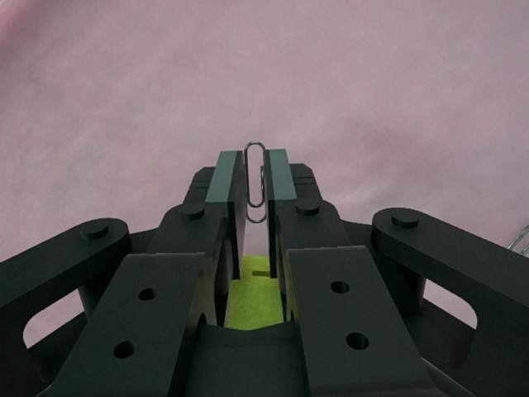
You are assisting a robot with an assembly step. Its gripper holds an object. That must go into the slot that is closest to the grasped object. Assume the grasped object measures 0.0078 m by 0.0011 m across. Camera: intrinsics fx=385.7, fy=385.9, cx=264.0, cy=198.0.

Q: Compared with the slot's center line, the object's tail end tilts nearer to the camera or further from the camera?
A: Further
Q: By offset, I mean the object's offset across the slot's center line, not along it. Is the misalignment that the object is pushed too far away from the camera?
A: Yes
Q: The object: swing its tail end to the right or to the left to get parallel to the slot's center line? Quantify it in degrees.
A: 0°
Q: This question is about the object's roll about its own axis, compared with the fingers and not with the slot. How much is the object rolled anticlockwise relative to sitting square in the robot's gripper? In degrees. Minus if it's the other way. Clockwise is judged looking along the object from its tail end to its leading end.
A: 1
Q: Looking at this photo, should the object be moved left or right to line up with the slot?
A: It should be moved right.
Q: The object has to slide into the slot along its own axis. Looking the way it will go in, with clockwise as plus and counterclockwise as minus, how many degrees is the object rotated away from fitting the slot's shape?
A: -9°
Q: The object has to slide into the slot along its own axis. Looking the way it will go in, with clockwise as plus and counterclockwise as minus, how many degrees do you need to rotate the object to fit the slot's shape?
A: +9°
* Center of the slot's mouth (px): (265, 273)
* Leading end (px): (257, 223)
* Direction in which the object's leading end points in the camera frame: [0.03, 0.92, 0.39]
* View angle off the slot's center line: 53°
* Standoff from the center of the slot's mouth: 16.0 mm
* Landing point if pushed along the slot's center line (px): (258, 262)
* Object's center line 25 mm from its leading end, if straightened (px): (253, 153)
